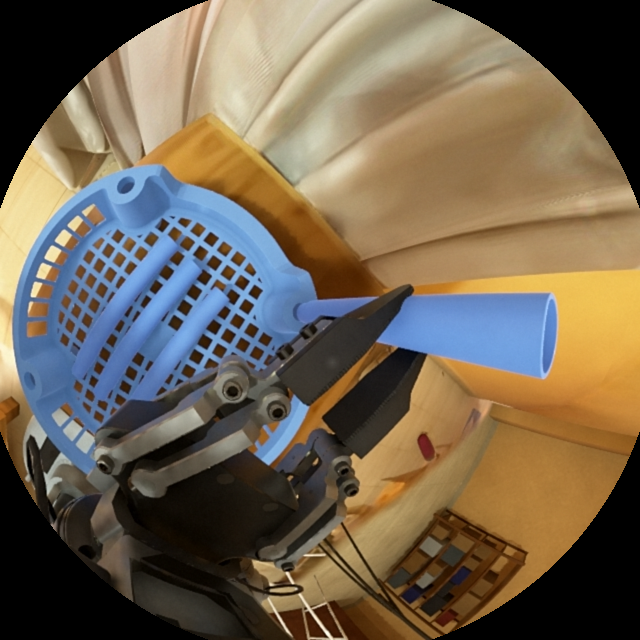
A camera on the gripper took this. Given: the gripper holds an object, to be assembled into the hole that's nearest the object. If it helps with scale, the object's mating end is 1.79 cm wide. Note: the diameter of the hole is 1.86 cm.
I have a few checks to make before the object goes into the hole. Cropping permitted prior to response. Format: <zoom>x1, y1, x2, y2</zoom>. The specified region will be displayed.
<zoom>260, 250, 360, 350</zoom>
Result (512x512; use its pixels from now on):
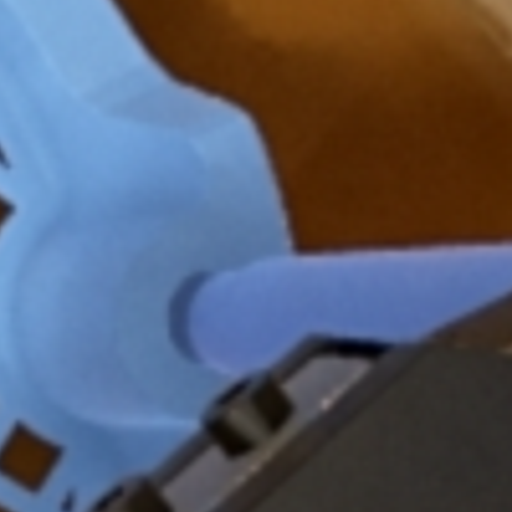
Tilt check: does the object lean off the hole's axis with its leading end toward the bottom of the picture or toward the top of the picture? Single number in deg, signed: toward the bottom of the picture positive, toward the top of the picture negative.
0
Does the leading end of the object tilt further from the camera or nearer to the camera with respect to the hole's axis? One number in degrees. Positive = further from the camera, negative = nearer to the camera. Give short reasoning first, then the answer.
If it were straight, the object would be seen about 24° from end-on
It's seen about 19° from end-on
Its tail end leans 24 - 19 = 5° nearer to the camera, so its leading end points further from the camera
=> 5
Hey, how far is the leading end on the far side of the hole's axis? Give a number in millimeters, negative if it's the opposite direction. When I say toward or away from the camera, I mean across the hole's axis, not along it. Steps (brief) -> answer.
Leading end at [235, 322], hole at [214, 318]
Gap along the axis ≈ 13.4 mm
Pushed straight in, it lands at [206, 320]
Its miss has a component of 8.7 px nearer to the camera
Scale that way ≈ 5.0 px/mm
Offset = 8.7 / 5.0 = 1.7 mm
=> -1.7
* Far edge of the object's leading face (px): [284, 325]
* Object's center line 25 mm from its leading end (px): [287, 326]
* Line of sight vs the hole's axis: 23 degrees
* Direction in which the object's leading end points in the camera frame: [-0.37, -0.06, 0.93]
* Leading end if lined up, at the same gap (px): [244, 320]
